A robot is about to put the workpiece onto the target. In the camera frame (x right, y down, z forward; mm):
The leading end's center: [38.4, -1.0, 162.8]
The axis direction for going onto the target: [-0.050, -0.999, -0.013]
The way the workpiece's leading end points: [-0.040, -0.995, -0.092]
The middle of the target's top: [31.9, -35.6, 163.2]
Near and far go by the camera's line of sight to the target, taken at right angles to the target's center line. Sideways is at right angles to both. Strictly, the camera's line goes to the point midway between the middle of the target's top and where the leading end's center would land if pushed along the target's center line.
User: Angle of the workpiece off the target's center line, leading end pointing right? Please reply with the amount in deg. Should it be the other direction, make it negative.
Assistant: 1.5
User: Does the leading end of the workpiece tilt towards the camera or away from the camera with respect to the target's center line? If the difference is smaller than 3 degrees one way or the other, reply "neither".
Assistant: Towards
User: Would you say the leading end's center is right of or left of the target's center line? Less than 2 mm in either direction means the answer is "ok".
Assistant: Right
